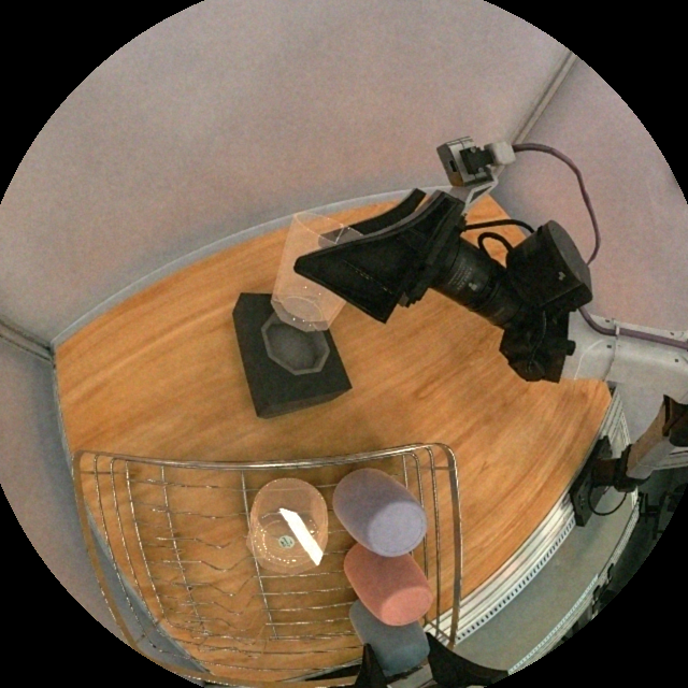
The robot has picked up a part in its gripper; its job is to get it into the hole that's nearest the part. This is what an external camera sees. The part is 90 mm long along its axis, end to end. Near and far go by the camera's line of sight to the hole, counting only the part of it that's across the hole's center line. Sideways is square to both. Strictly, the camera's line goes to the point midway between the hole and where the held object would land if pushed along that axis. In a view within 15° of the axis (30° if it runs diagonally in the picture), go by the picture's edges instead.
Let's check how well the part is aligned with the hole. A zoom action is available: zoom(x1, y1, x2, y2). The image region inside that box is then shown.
zoom(200, 250, 390, 440)
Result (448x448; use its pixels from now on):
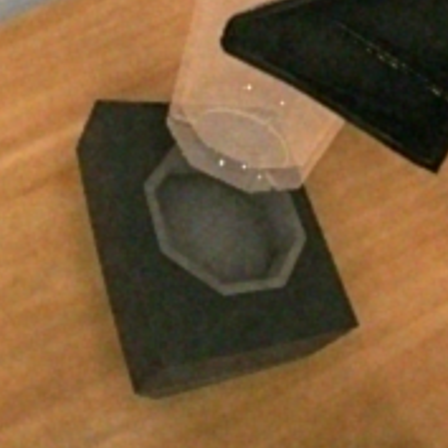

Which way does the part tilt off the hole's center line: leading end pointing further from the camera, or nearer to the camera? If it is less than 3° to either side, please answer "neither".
nearer

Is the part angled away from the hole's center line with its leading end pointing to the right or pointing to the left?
right

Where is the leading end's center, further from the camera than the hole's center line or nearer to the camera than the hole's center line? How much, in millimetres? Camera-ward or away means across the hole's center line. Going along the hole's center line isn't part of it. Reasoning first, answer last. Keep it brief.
Leading end at [240, 142], hole at [228, 212]
Gap along the axis ≈ 25.0 mm
Pushed straight in, it lands at [216, 173]
Its miss has a component of 22.1 px further from the camera
Scale that way ≈ 1.63 px/mm
Offset = 22.1 / 1.63 = 13.6 mm
=> further, 13.6 mm
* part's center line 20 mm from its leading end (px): [256, 105]
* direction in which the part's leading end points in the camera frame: [-0.43, 0.70, 0.57]
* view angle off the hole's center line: 41°
